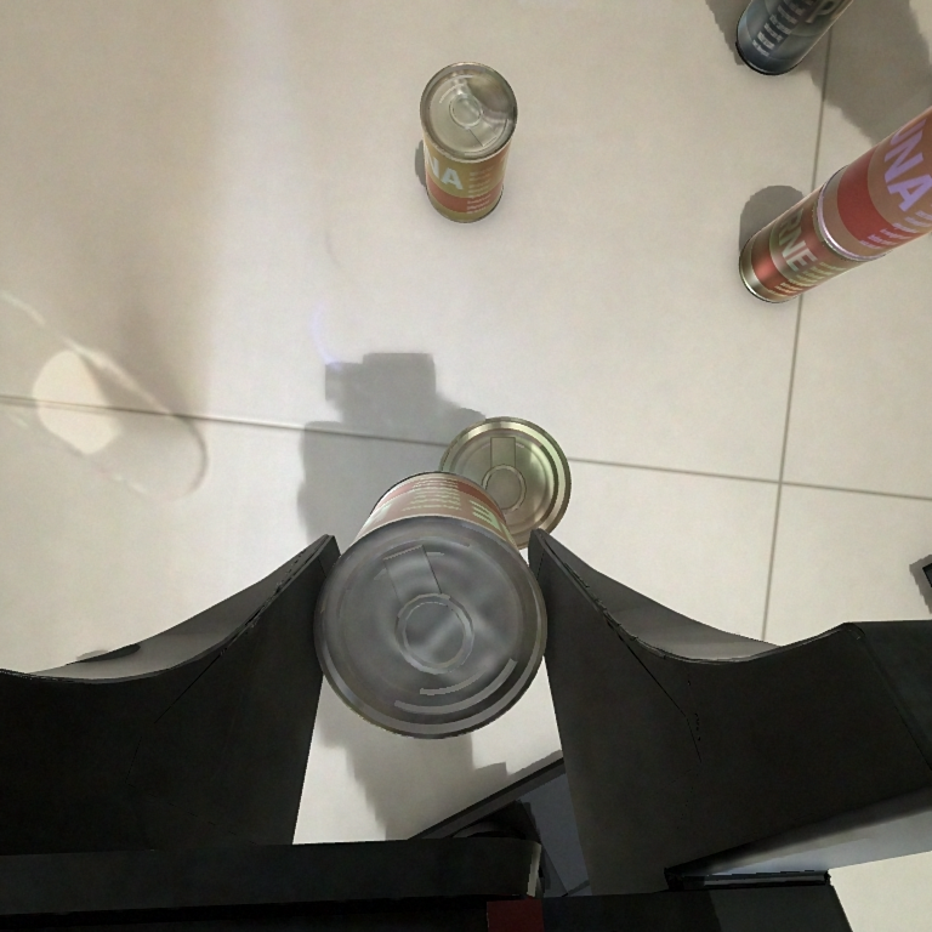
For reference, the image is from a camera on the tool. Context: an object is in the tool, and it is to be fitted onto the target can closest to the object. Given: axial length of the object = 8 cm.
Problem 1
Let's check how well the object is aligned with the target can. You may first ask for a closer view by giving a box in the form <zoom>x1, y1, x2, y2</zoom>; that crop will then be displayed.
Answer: <zoom>210, 280, 720, 790</zoom>
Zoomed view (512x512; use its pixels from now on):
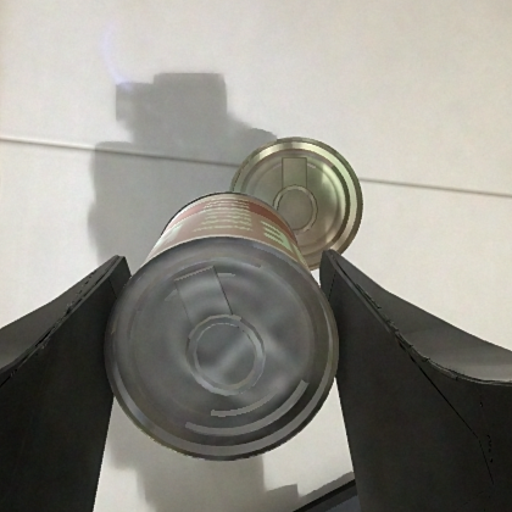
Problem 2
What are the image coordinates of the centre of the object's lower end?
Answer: (228, 262)
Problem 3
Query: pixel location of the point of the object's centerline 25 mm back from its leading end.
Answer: (226, 281)
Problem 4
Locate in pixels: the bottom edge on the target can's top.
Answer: (295, 273)
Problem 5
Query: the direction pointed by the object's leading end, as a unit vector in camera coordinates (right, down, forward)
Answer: [-0.03, -0.12, 0.99]
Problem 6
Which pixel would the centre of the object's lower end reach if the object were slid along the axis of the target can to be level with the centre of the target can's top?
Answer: (228, 258)
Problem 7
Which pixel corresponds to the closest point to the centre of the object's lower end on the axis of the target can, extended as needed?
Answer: (298, 206)
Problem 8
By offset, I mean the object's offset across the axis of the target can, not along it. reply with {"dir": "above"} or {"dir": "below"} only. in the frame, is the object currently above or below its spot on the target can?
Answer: {"dir": "below"}
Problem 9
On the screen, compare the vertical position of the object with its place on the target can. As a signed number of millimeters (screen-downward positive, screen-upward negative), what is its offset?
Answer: +20.9 mm
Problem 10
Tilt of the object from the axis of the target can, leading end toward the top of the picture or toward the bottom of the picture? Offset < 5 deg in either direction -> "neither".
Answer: up
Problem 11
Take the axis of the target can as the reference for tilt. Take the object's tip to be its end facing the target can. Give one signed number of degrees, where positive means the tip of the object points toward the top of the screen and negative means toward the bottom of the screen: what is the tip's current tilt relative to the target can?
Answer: 6
